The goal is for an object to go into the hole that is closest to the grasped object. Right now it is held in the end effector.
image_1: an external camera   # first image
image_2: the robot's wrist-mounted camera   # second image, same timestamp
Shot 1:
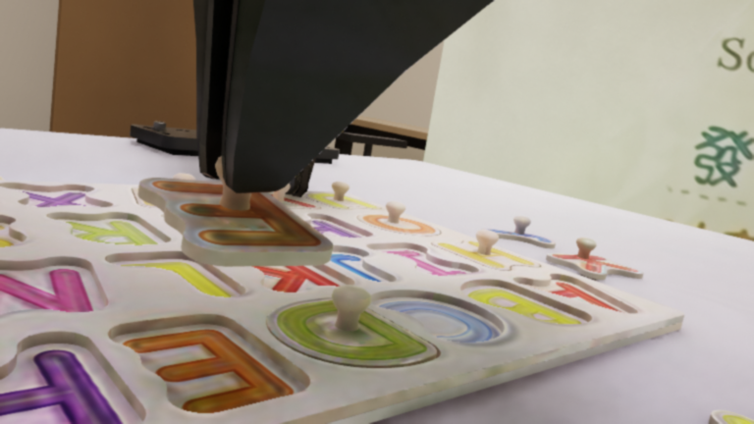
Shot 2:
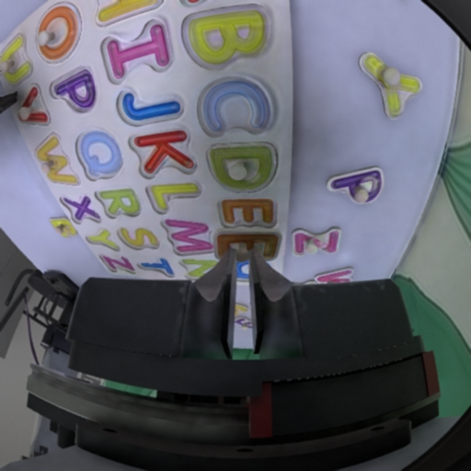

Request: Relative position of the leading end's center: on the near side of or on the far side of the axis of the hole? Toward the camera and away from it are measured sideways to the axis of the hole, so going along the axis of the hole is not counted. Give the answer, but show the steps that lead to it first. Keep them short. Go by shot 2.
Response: Shot 2: leading end at (247, 244), hole at (247, 214)
Shot 1: leading end at (230, 224), hole at (207, 354)
Let g be the gap along the axis, d the offset away from shot 2's camera, and s the offset to the right in shot 2
s ≈ 1.9 mm
In shot 2 it looks 20.1 mm out along the axis: 0.66 g + 0.75 d - 0.01 s = 20.1
In shot 1 it looks 27.5 mm out along the axis: 0.91 g - 0.15 d - 0.4 s = 27.5
Solving: g = 31.0 mm, d = -0.4 mm
=> near side

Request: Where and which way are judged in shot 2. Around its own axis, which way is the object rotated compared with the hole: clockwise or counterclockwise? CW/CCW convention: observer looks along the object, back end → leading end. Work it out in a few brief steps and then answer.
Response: Across its leading end, its midline runs from (214, 243) to (279, 244)
Matched to the hole, that would run from (214, 246) to (280, 241)
So it's rolled about 8° clockwise
=> clockwise

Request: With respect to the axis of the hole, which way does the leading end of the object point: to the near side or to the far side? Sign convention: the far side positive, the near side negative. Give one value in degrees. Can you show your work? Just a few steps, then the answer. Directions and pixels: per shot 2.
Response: If it were straight, the object would be seen about 49° from end-on
It's seen about 49° from end-on
Its back end leans 49 - 49 = 0°
=> 0

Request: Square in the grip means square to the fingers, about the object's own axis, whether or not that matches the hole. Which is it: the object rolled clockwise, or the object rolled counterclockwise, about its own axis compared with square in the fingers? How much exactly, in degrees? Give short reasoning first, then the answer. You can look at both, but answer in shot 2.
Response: Across its leading end, its midline runs from (214, 243) to (279, 244)
Square in the fingers, that would run from (214, 244) to (279, 243)
So it's rolled about 2° clockwise
=> clockwise, 2°

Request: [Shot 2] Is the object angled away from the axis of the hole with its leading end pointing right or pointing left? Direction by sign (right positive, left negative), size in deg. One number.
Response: -6

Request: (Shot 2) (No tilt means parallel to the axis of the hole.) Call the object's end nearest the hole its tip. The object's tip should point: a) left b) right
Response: b

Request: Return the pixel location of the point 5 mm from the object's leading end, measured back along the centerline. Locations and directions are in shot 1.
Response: (234, 202)

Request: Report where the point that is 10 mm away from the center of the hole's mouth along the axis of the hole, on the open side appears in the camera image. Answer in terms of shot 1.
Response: (212, 313)

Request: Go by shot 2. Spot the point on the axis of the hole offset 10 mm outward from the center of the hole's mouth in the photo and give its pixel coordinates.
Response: (246, 223)

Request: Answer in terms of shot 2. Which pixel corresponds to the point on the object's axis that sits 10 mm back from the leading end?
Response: (247, 255)

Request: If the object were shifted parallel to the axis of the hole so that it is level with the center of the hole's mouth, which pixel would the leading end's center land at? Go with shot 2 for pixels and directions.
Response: (250, 213)

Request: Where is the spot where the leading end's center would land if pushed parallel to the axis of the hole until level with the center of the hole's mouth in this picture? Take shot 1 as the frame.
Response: (213, 357)

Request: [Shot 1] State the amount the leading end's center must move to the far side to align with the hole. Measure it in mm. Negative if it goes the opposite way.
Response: 1.5

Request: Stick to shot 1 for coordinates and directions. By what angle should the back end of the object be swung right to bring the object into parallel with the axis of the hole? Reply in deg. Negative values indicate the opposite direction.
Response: -3

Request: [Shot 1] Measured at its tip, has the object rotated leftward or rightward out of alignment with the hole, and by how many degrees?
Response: Leftward, 3°

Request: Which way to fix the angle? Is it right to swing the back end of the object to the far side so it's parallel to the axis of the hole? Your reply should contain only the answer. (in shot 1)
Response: yes

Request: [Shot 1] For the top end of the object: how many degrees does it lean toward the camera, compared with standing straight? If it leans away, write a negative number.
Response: +5°
